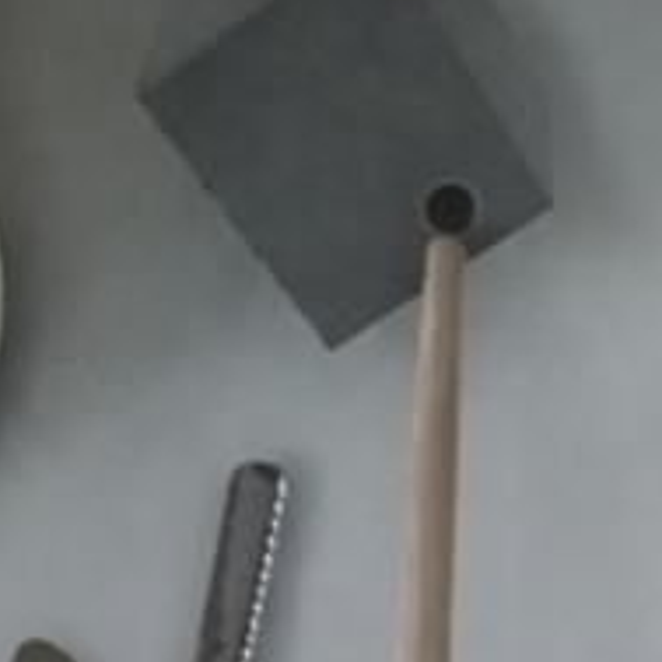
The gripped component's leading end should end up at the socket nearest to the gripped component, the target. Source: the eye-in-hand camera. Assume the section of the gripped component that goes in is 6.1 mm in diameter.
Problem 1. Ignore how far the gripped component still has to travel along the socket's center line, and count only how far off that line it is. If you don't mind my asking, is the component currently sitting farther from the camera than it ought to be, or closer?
farther
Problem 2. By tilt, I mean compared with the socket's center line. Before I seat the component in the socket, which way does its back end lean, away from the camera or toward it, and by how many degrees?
Away from the camera, by 13 degrees.
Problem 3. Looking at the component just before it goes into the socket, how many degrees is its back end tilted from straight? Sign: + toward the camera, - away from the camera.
-13°
